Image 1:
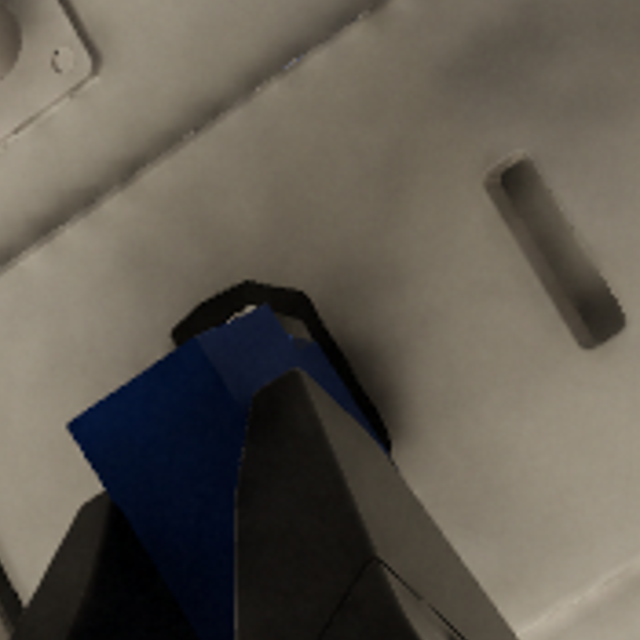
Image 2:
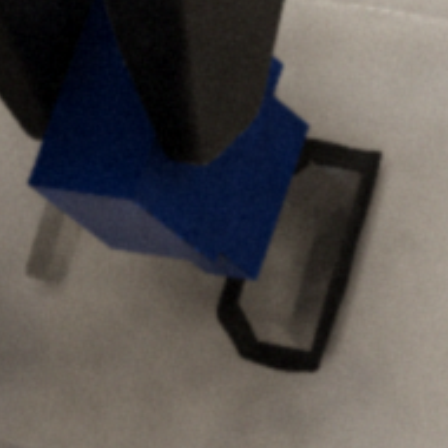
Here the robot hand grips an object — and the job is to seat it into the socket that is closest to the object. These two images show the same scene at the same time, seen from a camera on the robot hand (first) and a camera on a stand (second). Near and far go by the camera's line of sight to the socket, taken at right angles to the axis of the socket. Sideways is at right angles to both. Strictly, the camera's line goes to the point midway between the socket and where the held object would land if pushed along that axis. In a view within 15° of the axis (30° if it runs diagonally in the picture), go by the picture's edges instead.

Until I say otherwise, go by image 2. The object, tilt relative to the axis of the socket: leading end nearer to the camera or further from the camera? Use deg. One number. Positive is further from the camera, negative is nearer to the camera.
-5
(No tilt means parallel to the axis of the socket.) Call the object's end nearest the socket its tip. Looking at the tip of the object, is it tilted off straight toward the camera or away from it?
Toward
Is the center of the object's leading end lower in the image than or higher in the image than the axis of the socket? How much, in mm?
Higher, 2 mm
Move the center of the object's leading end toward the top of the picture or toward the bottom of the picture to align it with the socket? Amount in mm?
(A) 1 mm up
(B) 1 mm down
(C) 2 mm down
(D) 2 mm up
C
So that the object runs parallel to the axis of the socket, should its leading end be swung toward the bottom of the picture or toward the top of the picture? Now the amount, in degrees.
Up, 4°
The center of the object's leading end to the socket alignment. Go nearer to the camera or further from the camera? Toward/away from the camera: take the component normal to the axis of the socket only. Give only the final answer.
Nearer
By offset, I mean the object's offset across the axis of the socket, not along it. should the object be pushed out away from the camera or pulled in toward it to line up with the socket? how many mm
pulled in toward the camera, 4 mm
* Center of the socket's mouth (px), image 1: (289, 407)
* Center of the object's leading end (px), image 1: (318, 432)
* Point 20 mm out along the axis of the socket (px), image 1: (180, 441)
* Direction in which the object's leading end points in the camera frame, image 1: [0.29, -0.02, 0.96]
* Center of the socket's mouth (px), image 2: (293, 252)
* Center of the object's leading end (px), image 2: (248, 197)
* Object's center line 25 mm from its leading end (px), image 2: (118, 93)
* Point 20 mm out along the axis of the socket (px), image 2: (194, 192)
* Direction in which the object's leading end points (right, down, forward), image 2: [0.49, 0.42, 0.76]
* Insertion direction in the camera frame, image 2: [0.48, 0.32, 0.82]
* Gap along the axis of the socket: 5 mm
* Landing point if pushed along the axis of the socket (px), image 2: (272, 212)
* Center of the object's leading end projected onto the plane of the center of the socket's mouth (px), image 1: (342, 423)
